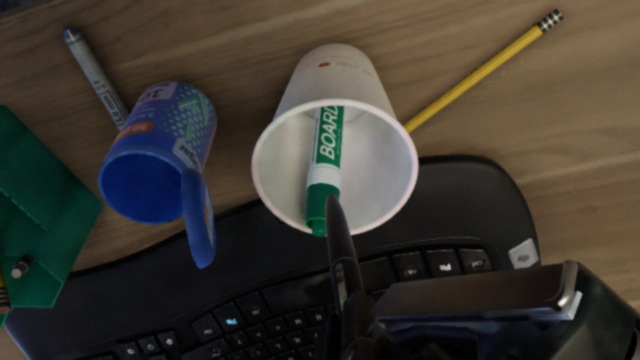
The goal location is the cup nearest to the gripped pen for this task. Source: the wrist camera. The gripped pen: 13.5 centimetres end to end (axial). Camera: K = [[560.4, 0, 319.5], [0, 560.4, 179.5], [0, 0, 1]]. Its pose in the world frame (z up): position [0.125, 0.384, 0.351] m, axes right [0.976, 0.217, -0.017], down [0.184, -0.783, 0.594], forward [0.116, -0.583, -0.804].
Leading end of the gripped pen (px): (331, 198)
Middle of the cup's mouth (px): (334, 174)
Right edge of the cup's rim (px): (412, 174)
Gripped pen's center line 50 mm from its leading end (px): (340, 244)
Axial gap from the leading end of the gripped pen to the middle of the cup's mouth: 27.7 mm
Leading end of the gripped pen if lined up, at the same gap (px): (334, 207)
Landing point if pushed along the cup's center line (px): (331, 165)

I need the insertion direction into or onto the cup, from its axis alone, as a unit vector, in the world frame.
[0.00, 0.00, -1.00]

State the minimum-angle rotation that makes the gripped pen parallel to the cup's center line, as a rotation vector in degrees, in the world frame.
[17, 0, 0]

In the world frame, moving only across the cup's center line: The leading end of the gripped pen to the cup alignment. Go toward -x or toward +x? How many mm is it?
+x, 3.0 mm

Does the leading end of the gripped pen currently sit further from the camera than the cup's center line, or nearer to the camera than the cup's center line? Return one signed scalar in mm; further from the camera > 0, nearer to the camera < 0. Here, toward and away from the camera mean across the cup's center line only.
-5.9

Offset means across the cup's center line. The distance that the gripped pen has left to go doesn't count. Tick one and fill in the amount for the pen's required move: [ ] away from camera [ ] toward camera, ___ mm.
Away from camera, 5.9 mm

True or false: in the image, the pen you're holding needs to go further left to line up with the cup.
False

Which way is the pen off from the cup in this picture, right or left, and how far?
Left, 1.6 mm

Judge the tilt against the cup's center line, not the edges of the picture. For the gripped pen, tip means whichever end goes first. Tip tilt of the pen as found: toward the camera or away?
As found, the tip is tilted 16° away from the camera.

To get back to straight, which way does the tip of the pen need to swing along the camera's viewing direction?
Toward the camera

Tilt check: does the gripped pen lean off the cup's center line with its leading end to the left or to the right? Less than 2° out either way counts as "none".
Left
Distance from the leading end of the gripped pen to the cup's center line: 6.1 mm
